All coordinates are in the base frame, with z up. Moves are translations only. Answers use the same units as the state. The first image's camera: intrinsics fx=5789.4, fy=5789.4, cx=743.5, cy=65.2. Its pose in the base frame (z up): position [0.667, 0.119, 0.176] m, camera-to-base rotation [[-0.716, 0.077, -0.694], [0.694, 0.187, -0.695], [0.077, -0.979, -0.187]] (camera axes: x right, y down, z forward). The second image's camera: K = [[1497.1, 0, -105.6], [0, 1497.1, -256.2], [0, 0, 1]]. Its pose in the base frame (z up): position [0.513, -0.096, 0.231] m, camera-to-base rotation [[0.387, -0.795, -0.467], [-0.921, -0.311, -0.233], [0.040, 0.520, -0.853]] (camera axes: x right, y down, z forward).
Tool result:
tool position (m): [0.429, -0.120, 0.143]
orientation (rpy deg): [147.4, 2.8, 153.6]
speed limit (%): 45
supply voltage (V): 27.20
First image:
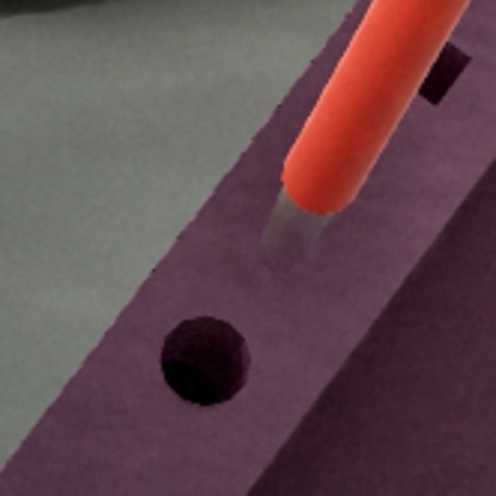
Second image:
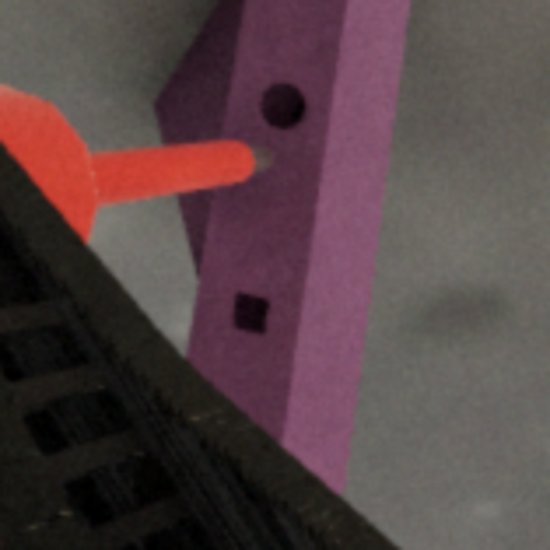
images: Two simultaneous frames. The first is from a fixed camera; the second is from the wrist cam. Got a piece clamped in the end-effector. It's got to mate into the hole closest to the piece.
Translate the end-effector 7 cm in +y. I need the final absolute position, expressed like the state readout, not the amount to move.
[0.429, -0.050, 0.143]
